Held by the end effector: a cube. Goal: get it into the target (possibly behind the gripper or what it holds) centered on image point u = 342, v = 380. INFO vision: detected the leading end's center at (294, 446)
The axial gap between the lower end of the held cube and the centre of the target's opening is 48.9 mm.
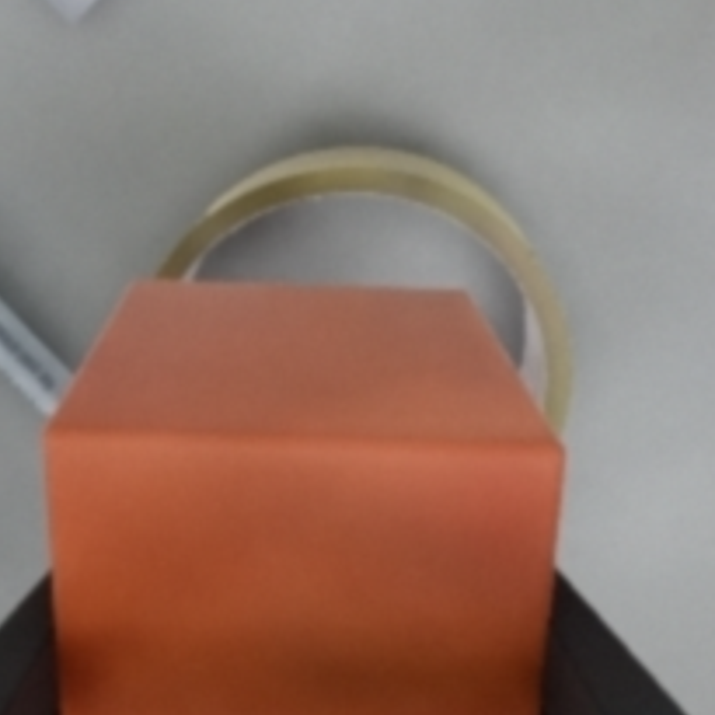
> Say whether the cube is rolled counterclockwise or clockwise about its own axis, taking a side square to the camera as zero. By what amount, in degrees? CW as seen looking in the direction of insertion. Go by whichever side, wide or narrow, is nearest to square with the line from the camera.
0.2 degrees clockwise
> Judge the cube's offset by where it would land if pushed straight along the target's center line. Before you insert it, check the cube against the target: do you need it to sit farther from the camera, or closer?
Farther
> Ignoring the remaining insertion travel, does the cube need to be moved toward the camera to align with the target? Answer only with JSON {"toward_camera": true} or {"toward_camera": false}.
{"toward_camera": false}
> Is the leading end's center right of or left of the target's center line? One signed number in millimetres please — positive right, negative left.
-5.5
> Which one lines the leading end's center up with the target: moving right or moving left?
Right
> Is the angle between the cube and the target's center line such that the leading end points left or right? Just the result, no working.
Left
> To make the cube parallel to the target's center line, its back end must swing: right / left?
Left
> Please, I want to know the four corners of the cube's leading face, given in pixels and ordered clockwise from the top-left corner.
(124, 277), (473, 285), (448, 599), (134, 590)
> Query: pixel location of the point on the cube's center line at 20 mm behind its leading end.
(293, 516)
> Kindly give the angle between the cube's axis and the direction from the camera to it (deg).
26.1
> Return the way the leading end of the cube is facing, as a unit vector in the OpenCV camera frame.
[0.02, -0.29, 0.96]
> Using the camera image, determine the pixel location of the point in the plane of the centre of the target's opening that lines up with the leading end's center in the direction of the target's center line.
(323, 335)
